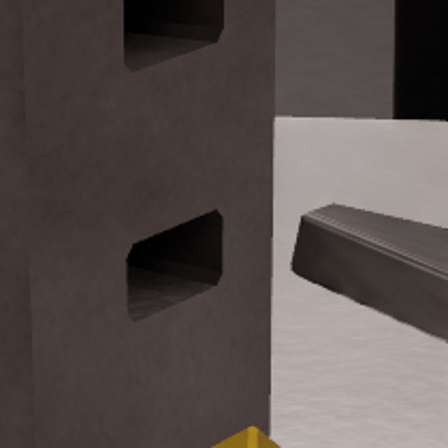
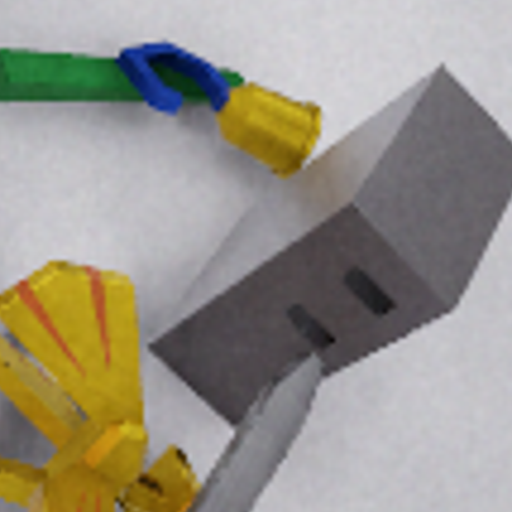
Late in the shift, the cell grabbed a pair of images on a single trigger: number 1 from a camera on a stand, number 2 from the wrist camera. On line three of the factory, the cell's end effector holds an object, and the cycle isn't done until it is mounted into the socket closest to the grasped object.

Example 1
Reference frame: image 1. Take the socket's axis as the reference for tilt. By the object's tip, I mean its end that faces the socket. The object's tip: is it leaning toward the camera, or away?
toward
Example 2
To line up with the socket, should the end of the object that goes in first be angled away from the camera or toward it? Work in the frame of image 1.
away
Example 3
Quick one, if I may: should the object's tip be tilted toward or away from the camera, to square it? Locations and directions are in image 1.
Away
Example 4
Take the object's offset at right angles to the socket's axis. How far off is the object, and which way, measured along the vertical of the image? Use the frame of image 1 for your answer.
4.1 mm toward the top
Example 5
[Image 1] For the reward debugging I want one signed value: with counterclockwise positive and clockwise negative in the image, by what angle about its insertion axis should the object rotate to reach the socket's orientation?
6°
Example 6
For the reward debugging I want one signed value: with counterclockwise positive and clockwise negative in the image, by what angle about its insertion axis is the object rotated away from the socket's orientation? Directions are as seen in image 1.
-6°
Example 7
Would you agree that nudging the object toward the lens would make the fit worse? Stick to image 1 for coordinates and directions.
No
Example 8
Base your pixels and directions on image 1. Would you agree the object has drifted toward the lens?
No
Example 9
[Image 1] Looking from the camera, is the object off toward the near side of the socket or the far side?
Far side
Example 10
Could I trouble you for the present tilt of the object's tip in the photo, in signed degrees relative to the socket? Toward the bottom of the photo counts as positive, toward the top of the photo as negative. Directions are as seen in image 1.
-6°
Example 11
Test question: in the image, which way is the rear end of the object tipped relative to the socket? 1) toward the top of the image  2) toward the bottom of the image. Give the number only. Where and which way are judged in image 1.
2
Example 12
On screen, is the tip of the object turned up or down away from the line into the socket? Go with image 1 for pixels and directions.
up
